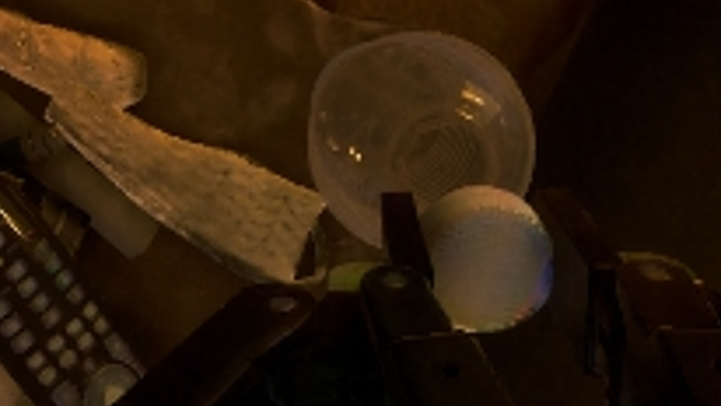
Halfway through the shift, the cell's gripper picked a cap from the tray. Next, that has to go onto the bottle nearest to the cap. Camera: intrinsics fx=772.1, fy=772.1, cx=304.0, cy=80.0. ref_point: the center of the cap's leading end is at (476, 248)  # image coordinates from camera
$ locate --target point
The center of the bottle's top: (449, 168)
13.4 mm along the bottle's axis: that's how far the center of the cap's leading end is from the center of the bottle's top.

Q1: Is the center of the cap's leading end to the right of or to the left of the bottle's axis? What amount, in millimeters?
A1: Right, 3.5 mm
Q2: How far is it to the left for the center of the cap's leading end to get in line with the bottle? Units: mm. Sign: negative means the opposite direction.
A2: 3.5
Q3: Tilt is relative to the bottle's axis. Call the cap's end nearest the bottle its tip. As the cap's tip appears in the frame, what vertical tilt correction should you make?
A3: Tip tilted down
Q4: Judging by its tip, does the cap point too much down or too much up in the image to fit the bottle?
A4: up
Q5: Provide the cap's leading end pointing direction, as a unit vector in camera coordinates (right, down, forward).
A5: [0.02, -0.26, 0.97]
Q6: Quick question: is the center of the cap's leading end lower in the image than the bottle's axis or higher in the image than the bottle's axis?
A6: Lower
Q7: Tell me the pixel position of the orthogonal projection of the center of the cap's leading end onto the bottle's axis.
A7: (461, 178)
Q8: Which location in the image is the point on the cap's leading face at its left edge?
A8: (408, 247)
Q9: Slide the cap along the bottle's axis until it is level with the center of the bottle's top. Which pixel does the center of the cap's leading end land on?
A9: (464, 233)
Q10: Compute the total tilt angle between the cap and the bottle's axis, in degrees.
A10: 13°
